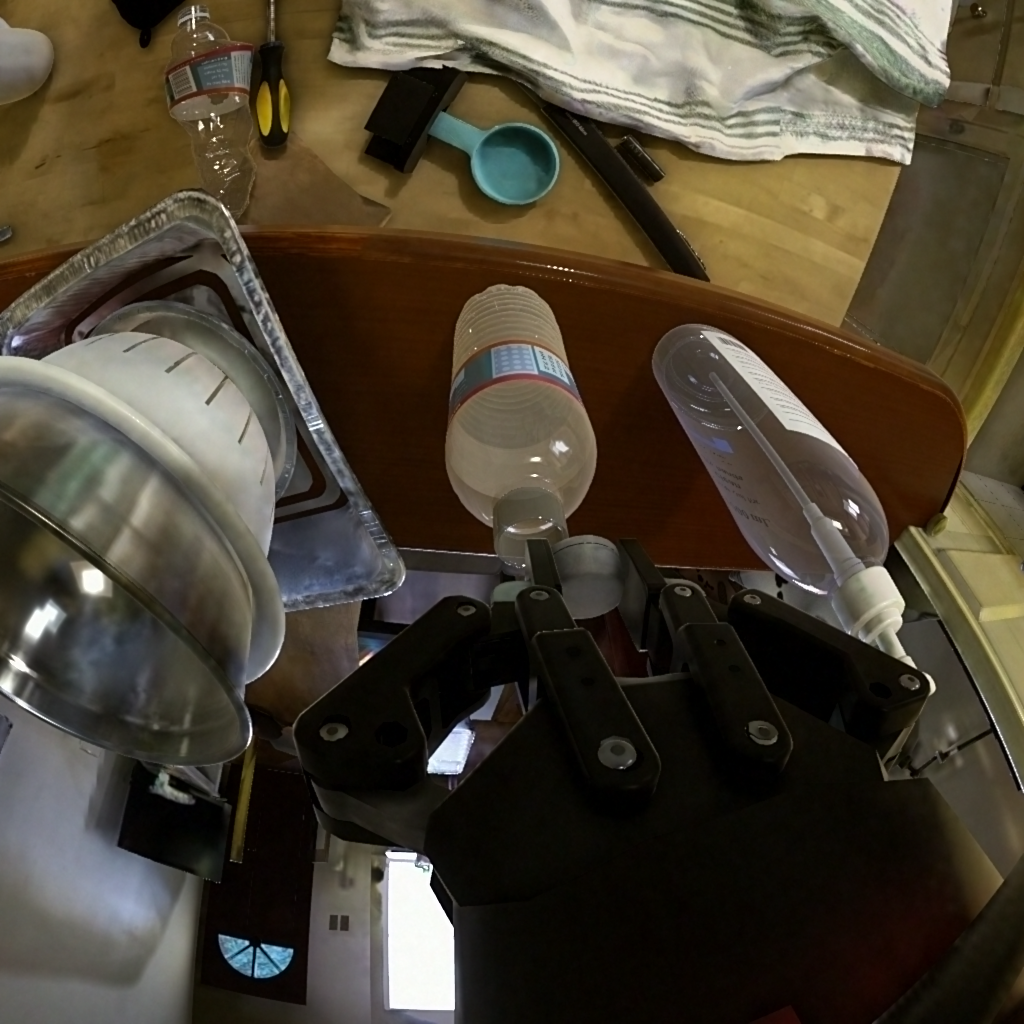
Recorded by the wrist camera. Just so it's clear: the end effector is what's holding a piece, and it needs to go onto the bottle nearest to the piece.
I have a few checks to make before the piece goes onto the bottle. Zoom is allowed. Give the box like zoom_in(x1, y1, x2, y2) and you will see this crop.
zoom_in(480, 400, 760, 680)
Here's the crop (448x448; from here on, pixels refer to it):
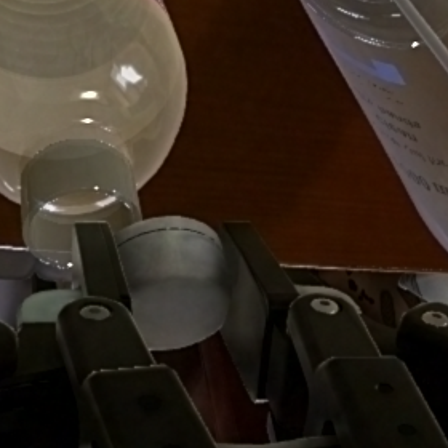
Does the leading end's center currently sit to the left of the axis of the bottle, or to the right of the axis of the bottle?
Right
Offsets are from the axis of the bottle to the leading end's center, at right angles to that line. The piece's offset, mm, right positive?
15 mm
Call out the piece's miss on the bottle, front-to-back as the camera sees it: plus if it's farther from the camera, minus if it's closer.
+3 mm
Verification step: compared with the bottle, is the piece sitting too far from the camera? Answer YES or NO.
YES
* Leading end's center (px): x=160, y=258
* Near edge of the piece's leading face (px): x=155, y=215
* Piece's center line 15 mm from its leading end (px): x=170, y=315
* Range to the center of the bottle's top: 17.6 cm
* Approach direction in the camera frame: [-0.06, -0.68, 0.74]
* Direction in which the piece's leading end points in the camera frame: [-0.06, -0.68, 0.73]
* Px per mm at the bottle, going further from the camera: 3.2
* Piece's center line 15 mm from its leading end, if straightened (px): x=171, y=314
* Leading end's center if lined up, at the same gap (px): x=86, y=260
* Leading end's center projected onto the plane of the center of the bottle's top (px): x=154, y=229
